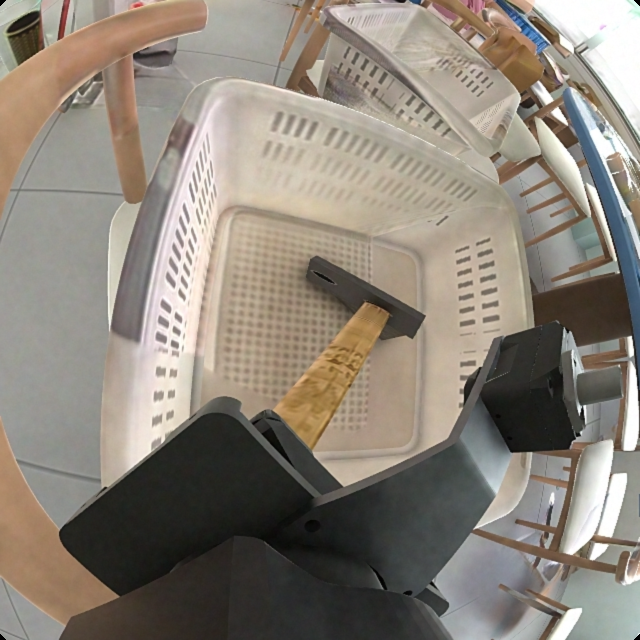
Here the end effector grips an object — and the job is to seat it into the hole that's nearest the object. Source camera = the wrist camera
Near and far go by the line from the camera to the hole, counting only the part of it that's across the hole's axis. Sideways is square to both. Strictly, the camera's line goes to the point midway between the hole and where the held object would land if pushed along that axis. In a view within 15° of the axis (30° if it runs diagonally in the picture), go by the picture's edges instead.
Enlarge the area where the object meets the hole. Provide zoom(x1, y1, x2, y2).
zoom(320, 250, 430, 360)
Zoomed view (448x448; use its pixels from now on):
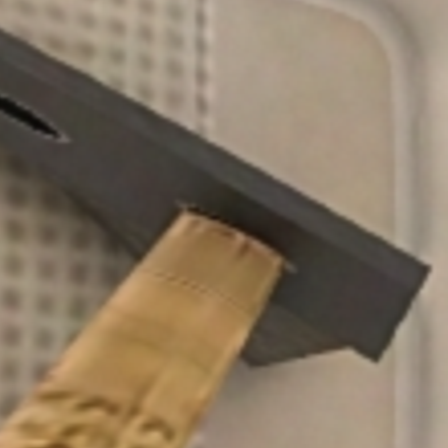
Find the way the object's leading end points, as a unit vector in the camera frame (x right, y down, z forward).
[0.39, -0.36, 0.85]
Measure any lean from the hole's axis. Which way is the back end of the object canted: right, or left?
It's canted right.
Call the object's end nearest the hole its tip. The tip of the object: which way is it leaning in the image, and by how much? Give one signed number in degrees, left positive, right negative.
3°
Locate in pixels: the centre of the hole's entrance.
[235, 235]
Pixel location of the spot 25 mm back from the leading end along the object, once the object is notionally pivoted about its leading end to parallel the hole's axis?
[200, 273]
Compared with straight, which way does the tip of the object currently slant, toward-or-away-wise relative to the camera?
Away from the camera
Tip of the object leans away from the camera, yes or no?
Yes
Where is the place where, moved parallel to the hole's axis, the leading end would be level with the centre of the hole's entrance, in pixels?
[242, 227]
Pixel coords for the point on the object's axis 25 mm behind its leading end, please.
[215, 265]
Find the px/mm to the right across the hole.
3.4
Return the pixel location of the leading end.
[236, 235]
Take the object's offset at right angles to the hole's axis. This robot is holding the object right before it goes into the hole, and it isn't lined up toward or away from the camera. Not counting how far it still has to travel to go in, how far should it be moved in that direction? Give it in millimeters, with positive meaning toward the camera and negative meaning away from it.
-3.6 mm
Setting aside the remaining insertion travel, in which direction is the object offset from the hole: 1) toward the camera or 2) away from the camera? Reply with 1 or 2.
1
